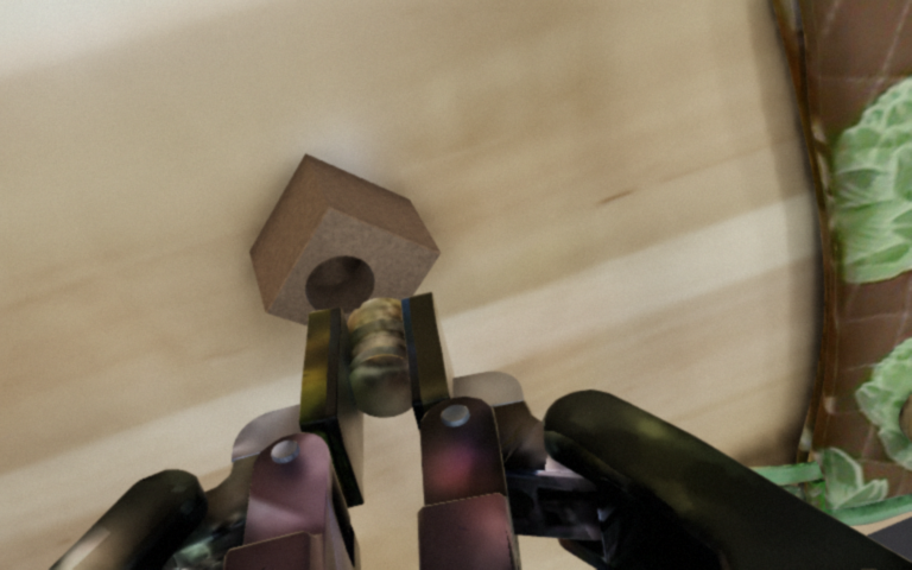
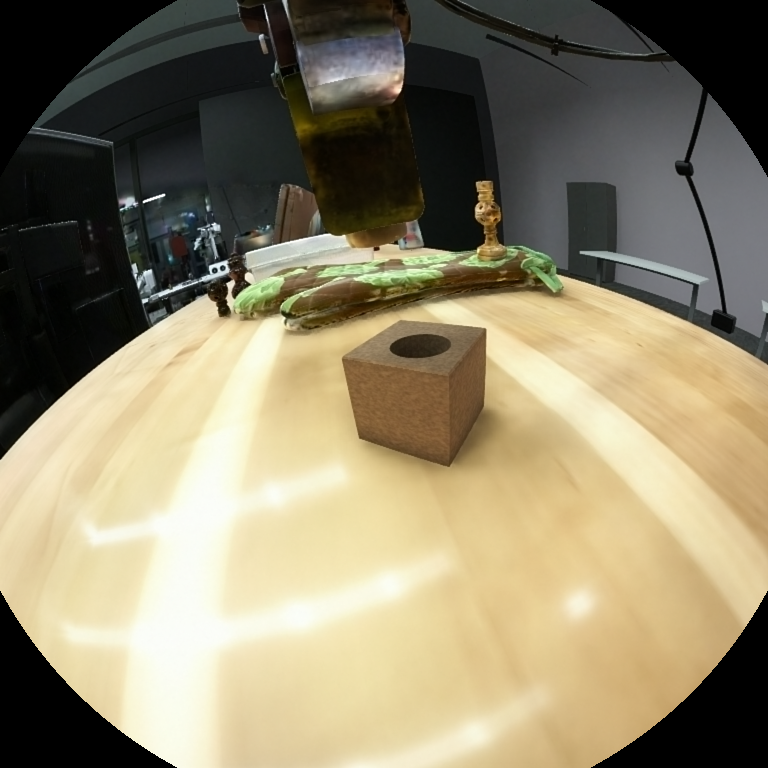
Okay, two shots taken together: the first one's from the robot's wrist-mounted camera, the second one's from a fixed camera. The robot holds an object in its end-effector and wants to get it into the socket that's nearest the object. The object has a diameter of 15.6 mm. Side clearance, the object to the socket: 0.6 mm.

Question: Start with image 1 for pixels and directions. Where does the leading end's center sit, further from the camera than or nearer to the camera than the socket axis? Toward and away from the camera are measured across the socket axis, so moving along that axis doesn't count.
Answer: Nearer
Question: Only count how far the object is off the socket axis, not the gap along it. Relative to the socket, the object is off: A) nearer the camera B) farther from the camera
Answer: A
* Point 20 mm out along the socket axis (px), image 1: (359, 334)
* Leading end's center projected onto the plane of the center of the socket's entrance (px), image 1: (352, 256)
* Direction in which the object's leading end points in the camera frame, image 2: [0.20, 0.73, 0.66]
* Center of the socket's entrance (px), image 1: (340, 286)
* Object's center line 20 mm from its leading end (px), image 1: (386, 381)
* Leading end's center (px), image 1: (383, 326)
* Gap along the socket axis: 28.5 mm
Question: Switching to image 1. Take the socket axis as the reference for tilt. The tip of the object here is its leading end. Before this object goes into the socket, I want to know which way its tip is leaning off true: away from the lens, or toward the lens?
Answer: Away from the lens
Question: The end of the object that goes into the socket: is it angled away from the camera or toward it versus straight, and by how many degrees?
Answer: Away from the camera, 8°
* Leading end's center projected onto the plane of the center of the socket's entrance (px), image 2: (391, 343)
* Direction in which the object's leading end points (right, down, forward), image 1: [-0.10, -0.49, 0.87]
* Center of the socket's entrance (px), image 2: (420, 345)
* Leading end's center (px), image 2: (378, 241)
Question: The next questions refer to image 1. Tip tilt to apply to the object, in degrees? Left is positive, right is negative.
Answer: +11°
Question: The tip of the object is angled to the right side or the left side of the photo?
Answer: It is angled to the right side.
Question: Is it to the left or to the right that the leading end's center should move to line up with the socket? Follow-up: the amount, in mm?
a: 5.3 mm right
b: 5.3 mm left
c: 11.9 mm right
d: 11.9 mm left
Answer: b
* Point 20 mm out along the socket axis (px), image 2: (413, 271)
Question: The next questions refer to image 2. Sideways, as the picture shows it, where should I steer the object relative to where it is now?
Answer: Further right
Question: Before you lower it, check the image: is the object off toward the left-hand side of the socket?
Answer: Yes
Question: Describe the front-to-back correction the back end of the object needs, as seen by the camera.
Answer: Leaning away from the camera
